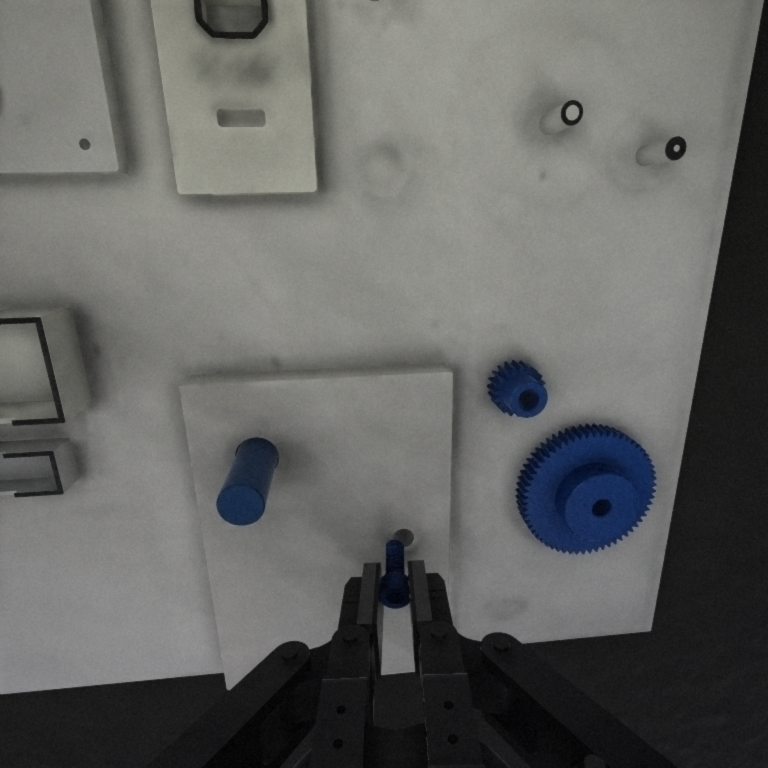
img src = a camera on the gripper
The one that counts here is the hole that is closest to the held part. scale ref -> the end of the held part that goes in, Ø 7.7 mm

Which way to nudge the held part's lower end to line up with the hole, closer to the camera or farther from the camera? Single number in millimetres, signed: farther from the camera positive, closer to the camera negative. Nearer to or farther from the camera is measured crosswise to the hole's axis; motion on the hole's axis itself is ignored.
-2

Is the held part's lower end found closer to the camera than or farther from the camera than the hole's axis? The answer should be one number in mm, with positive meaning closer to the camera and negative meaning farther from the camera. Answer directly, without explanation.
-2

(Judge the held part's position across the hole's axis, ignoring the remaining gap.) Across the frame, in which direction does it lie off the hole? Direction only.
left

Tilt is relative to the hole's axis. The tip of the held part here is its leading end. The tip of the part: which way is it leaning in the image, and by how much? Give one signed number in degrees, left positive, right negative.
-8°

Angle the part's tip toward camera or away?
away

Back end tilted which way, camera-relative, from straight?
Away from the camera.

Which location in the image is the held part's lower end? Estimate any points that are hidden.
(394, 545)

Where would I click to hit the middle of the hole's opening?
(403, 538)

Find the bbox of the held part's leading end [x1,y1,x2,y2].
[385, 539, 404, 552]

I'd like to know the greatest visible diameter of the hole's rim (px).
21 px

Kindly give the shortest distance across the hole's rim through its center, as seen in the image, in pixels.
18 px

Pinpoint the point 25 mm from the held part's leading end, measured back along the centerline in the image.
(395, 595)

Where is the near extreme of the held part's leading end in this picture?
(393, 539)

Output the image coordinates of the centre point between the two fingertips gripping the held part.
(395, 592)

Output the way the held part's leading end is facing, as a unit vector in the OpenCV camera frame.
[0.02, -0.47, 0.88]

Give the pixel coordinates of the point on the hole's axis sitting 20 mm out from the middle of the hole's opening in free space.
(410, 568)

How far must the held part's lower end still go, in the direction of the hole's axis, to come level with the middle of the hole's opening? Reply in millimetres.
1 mm

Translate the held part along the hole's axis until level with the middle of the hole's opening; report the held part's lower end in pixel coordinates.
(394, 544)
